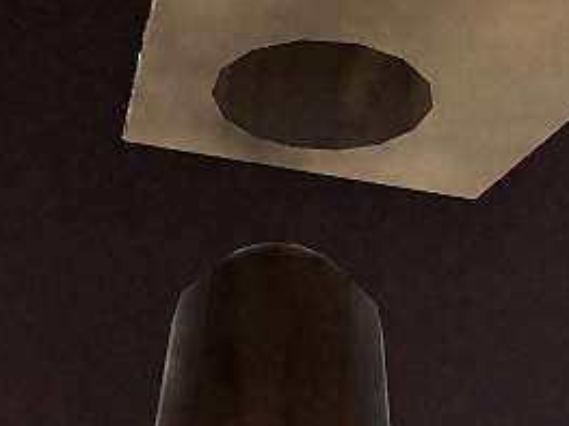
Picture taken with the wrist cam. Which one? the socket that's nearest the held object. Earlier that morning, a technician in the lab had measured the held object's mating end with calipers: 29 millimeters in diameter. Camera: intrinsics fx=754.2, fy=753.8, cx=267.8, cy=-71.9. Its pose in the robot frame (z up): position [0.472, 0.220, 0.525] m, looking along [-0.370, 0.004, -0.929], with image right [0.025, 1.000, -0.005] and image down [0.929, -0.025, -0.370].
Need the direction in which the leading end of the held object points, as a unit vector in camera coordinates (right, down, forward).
[0.05, -0.46, 0.89]

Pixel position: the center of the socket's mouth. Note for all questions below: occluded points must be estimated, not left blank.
(321,100)

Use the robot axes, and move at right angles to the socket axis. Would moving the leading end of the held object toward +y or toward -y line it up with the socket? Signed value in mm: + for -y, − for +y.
-5.1

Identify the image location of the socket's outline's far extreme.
(317,150)

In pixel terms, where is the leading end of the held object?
(278,290)

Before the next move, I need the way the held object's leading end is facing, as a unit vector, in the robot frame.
[-0.75, 0.07, -0.66]

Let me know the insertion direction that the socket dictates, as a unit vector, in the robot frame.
[-0.94, 0.09, -0.34]

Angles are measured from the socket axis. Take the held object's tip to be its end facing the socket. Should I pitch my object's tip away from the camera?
No.

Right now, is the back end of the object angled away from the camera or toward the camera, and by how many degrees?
Toward the camera, 21 degrees

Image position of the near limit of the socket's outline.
(325,39)

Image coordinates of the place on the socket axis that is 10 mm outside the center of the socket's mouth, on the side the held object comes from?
(320,165)

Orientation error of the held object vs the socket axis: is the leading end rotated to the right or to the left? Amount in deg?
1° left

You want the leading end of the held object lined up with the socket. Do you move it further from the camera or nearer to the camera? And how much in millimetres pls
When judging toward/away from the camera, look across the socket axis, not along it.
16.2 mm nearer

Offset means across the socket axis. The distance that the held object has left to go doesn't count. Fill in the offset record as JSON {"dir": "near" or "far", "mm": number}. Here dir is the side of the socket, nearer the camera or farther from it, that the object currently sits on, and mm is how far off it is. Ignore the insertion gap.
{"dir": "far", "mm": 16.2}

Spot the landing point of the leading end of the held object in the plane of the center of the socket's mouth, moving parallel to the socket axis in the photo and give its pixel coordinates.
(286,148)

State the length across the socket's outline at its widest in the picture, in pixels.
221

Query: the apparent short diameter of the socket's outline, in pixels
108
